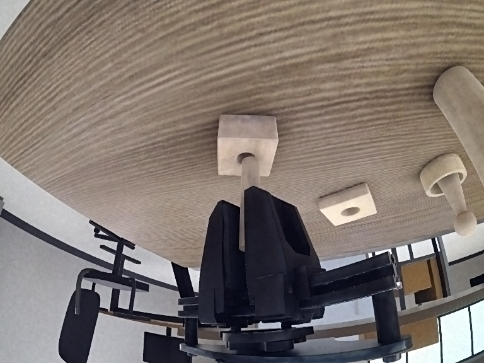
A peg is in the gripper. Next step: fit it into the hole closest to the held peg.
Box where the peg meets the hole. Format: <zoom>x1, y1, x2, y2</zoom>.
<zoom>210, 110, 310, 210</zoom>
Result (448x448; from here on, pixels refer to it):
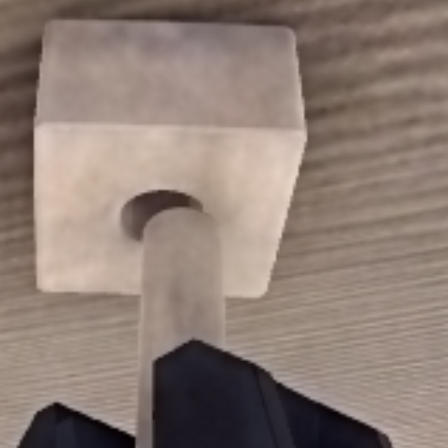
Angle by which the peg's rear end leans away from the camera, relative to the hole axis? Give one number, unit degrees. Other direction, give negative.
-4
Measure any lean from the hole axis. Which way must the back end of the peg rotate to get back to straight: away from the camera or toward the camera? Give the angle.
Away from the camera, 4°
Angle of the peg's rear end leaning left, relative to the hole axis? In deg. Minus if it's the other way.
1
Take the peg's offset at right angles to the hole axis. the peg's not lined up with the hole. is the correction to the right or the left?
to the left
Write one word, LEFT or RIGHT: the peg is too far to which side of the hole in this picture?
RIGHT
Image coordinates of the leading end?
[182, 231]
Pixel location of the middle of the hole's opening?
[163, 220]
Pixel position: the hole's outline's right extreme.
[206, 220]
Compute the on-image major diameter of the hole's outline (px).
86
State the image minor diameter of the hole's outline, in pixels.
53
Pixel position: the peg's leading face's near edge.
[182, 203]
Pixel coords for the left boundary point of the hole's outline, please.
[120, 221]
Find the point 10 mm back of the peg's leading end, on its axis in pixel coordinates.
[182, 301]
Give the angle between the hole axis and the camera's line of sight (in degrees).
52
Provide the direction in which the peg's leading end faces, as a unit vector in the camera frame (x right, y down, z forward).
[0.03, -0.79, 0.61]
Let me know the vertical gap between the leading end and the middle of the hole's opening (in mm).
1.6
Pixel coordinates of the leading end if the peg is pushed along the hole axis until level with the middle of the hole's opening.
[182, 220]
